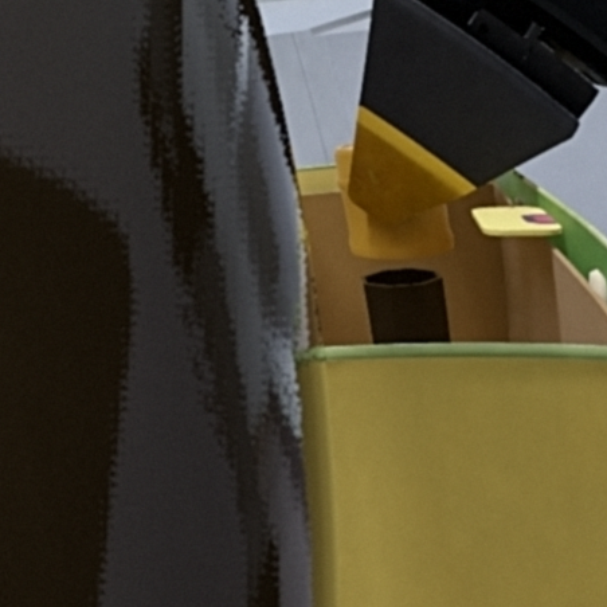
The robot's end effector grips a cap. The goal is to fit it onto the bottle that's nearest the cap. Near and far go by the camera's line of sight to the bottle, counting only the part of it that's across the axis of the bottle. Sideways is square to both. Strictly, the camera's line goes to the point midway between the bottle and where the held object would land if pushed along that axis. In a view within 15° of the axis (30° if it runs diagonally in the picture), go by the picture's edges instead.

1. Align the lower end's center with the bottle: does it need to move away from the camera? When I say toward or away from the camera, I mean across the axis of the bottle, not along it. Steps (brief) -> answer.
Lower end at (402, 247), bottle at (400, 276)
Gap along the axis ≈ 10.3 mm
Pushed straight on, it lands at (407, 278)
Its miss has a component of 2.0 px towards the camera
Scale that way ≈ 0.68 px/mm
Offset = 2.0 / 0.68 = 2.9 mm
Answer: Yes
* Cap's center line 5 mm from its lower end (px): (399, 232)
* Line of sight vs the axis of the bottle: 77°
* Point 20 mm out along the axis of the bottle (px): (390, 217)
